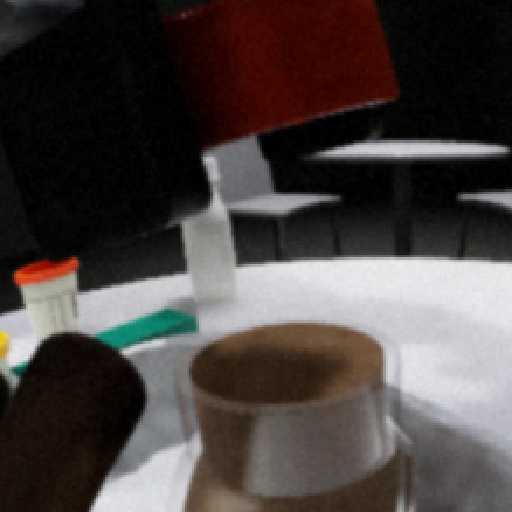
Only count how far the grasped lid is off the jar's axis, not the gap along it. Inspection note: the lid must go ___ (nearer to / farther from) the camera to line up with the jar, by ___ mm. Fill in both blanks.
Farther from, 6 mm
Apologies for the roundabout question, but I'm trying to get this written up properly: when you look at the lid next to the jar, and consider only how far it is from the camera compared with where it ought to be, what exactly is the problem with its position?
It's too close to the camera
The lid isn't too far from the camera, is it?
No, it isn't.
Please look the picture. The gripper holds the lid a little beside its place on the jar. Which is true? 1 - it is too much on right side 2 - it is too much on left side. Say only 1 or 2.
2
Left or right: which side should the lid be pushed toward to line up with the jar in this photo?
right
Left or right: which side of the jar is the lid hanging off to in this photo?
left
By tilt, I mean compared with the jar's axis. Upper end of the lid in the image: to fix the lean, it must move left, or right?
right
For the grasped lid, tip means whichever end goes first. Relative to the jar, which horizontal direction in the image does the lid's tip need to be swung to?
Left
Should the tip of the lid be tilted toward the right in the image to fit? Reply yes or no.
no
